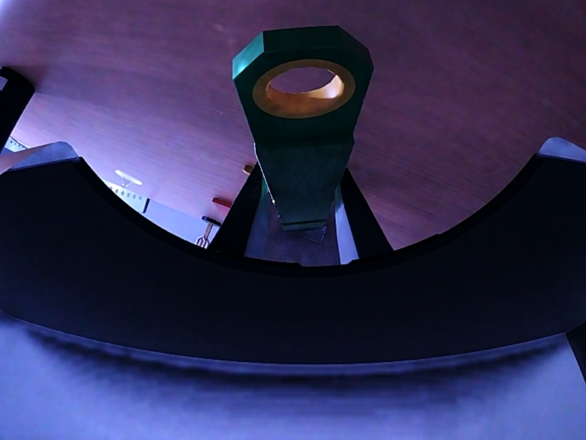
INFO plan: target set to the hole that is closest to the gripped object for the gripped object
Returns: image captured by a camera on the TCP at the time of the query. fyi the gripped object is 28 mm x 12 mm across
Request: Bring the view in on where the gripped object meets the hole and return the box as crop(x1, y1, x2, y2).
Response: crop(260, 140, 360, 240)
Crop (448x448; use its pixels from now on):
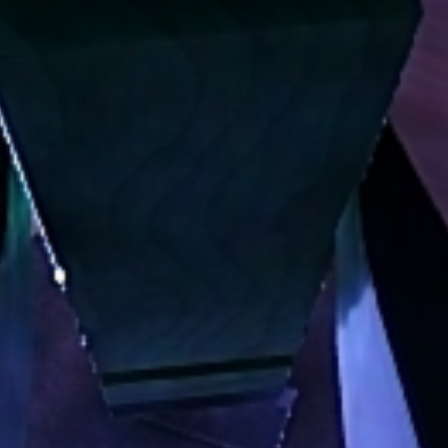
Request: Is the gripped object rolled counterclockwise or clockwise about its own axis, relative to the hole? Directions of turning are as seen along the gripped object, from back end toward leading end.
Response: counterclockwise
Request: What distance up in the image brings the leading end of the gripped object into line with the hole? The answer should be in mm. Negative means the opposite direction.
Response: -3.8
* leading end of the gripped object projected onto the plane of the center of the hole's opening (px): (192, 375)
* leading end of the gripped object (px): (192, 374)
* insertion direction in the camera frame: [0.03, 0.24, 0.97]
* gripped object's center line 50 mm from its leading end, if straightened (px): (195, 286)
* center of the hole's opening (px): (202, 398)
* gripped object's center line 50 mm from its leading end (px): (192, 304)
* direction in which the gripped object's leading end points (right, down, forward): [0.03, 0.19, 0.98]
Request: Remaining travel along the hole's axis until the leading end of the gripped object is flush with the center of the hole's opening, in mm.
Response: Hard to tell when looking along the axis: probably 0 to 7 mm. A side view would settle it.
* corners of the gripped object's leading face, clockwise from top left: (105, 347), (272, 330), (280, 401), (111, 418)
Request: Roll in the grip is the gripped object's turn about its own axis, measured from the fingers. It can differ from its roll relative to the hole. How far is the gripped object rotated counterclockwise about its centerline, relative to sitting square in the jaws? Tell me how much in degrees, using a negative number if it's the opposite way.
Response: 6
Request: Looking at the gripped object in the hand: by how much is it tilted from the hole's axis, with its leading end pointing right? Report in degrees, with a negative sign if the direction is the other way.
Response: 0
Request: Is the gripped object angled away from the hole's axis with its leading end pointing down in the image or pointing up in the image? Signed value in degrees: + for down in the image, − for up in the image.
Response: -3
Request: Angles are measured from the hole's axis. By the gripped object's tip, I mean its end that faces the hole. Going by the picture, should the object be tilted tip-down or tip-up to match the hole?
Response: tip-down
